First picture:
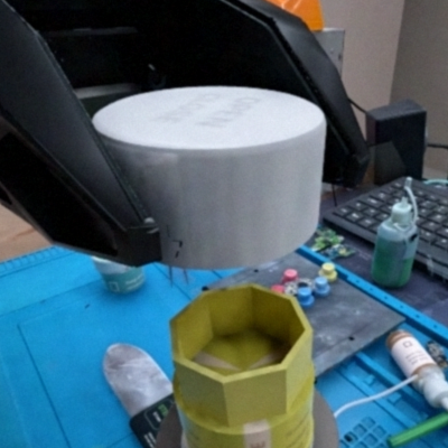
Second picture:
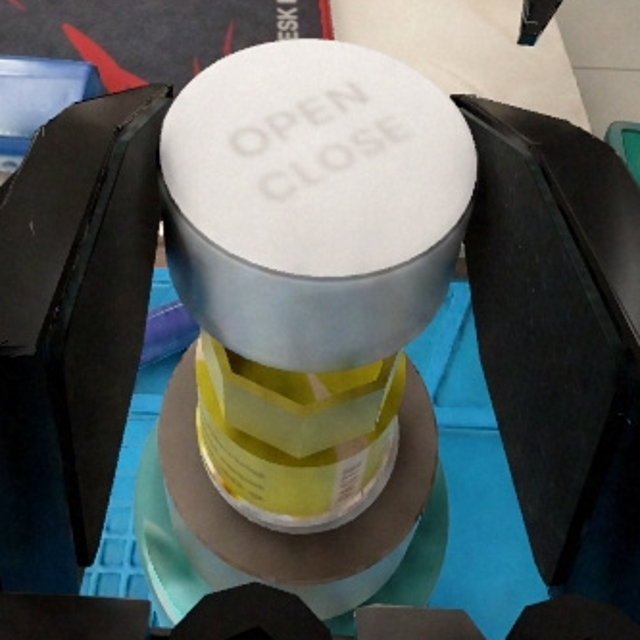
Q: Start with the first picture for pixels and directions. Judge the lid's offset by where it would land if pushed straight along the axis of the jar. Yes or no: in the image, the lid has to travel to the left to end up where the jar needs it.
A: No
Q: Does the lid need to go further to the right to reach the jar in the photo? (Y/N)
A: Y
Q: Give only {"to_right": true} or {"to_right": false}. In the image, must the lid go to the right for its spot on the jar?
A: {"to_right": true}
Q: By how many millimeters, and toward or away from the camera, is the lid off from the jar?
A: 3 mm away from the camera.
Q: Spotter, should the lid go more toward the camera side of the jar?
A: Yes
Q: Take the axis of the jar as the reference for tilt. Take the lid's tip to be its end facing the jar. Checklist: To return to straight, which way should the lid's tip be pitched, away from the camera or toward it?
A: The tip should be pitched 1.9° toward the camera.
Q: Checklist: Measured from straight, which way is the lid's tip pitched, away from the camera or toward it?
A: The tip is pitched 1.9° away from the camera.
